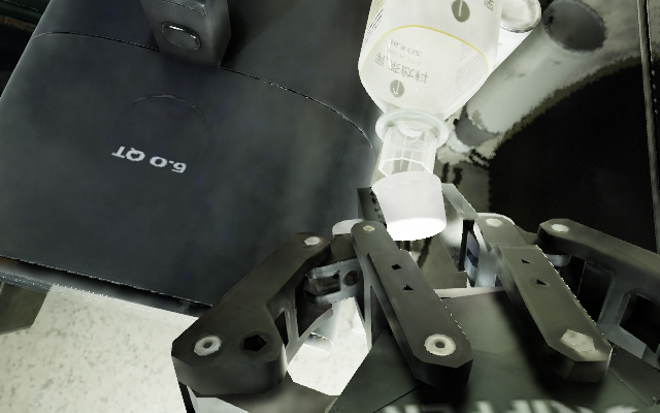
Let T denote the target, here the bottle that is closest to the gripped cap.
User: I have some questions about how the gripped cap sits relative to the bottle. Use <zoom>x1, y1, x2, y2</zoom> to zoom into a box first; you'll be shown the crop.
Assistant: <zoom>340, 150, 450, 260</zoom>
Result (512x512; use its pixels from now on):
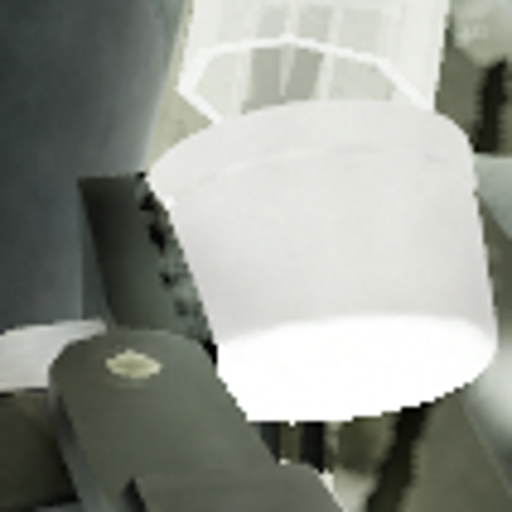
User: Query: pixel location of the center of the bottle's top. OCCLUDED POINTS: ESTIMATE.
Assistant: (302, 98)
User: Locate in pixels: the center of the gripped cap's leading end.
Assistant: (305, 172)
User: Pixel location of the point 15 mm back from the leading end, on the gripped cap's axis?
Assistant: (325, 325)
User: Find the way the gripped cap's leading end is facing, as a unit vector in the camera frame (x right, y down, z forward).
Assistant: [-0.04, -0.92, 0.39]
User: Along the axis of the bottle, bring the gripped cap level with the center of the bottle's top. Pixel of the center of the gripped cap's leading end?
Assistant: (319, 88)
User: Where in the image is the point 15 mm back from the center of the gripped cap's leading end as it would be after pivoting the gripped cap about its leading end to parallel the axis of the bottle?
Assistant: (279, 323)
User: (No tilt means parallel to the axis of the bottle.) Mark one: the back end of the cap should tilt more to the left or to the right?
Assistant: left
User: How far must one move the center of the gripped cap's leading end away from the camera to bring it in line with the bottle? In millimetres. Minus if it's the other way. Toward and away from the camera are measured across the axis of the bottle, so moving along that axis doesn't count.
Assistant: 2.6
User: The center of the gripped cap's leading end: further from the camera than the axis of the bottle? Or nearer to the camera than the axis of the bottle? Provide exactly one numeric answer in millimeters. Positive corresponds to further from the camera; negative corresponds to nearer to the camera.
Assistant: -2.6
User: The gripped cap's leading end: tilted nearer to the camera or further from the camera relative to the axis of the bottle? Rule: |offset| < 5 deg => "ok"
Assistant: ok
